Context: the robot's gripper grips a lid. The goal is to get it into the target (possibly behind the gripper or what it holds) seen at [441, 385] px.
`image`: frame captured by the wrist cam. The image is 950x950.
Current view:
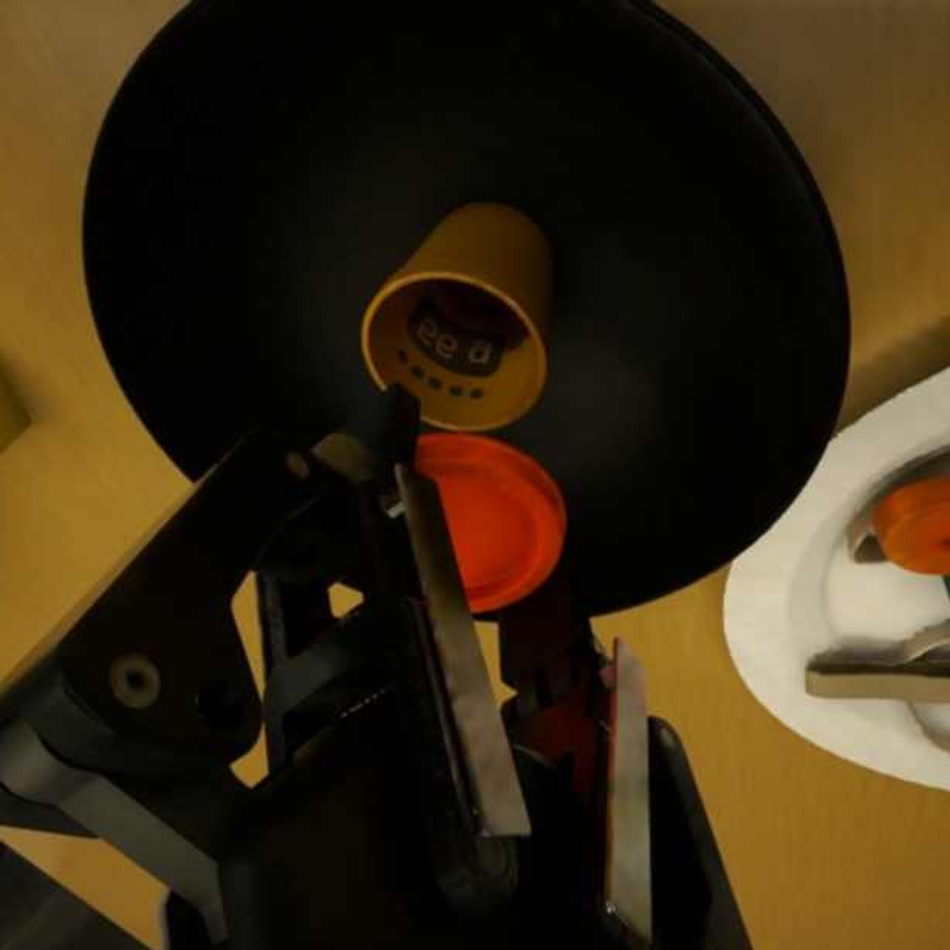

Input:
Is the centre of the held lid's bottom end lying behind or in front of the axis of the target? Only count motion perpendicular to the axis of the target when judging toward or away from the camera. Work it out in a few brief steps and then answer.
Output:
Leading end at x=452, y=520, target at x=441, y=385
Gap along the axis ≈ 21.8 mm
Pushed straight in, it lands at x=470, y=460
Its miss has a component of 61.1 px away from the viewer
Scale that way ≈ 3.24 px/mm
Offset = 61.1 / 3.24 = 18.9 mm
Final answer: behind
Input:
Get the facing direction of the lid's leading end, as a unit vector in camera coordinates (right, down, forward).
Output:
[0.01, -0.69, 0.73]
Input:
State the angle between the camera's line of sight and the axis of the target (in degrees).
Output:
37
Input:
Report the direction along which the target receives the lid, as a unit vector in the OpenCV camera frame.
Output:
[0.20, -0.67, 0.72]
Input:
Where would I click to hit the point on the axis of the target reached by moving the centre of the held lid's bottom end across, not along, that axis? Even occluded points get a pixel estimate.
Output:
x=419, y=443
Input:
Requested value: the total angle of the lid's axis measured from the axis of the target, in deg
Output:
11
